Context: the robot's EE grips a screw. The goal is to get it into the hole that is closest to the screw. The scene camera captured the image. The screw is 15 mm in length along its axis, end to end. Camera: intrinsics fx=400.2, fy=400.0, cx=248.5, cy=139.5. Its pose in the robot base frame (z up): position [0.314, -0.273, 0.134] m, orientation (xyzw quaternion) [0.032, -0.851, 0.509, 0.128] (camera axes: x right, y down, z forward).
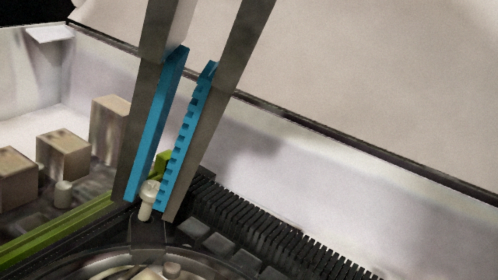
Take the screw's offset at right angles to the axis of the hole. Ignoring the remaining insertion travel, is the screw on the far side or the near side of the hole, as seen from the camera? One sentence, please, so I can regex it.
It is on the near side.

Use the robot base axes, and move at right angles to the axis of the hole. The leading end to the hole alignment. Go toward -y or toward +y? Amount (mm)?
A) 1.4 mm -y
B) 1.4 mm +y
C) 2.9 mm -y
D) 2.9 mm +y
A
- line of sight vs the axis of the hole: 49.5°
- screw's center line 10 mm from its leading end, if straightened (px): x=147, y=194

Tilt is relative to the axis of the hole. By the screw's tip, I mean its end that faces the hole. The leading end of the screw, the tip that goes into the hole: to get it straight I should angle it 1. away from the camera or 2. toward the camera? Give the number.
2

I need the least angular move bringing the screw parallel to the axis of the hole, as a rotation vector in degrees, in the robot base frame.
[8, 6, 0]

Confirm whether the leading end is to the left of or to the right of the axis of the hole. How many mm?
left, 1.4 mm

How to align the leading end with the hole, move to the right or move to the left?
right
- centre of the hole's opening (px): x=147, y=218

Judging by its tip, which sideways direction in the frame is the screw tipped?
Left

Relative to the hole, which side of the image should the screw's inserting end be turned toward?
Right
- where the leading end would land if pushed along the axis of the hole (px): x=142, y=220

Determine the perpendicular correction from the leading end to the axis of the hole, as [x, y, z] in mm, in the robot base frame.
[-1.4, -1.4, 0.0]

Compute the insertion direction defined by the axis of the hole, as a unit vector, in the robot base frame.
[0.00, 0.00, -1.00]
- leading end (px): x=143, y=217
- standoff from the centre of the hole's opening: 1.5 mm
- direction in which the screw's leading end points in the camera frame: [-0.35, 0.76, 0.55]
